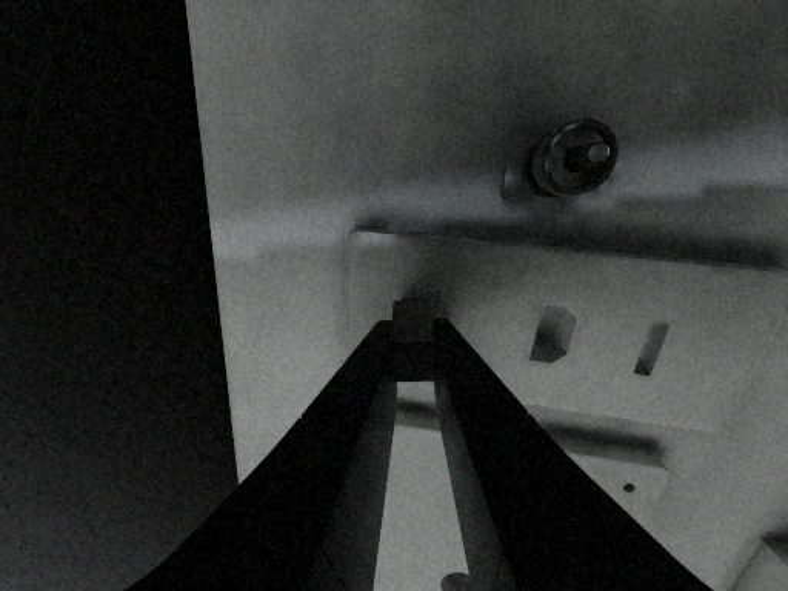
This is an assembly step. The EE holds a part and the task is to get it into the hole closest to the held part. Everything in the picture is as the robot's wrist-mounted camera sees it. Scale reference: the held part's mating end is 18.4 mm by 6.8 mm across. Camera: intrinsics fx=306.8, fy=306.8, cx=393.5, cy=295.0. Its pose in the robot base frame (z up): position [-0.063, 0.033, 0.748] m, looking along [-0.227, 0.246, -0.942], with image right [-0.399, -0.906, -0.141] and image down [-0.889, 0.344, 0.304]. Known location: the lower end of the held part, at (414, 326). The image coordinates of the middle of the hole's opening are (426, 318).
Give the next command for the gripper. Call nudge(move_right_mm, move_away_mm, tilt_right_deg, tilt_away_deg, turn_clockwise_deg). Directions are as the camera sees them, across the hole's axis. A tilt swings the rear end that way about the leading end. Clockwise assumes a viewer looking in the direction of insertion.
nudge(3.3, -2.6, -3, 6, 9)
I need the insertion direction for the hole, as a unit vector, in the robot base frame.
[0.00, 0.00, -1.00]
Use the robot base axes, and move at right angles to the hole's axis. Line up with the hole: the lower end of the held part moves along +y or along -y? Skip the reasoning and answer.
-y
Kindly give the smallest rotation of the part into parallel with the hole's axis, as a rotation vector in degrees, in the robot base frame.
[-6, -3, 0]
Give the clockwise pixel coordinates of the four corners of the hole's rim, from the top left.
(417, 286), (442, 289), (434, 349), (410, 345)
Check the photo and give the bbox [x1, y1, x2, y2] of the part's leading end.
[401, 296, 426, 354]
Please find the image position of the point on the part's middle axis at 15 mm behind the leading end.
(413, 344)
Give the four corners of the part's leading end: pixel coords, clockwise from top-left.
(401, 297), (424, 296), (426, 354), (405, 354)
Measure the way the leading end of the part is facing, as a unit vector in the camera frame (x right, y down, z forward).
[0.07, -0.21, 0.97]
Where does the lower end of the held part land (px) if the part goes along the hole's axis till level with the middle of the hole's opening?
(414, 324)
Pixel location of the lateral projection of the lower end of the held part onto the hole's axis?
(426, 320)
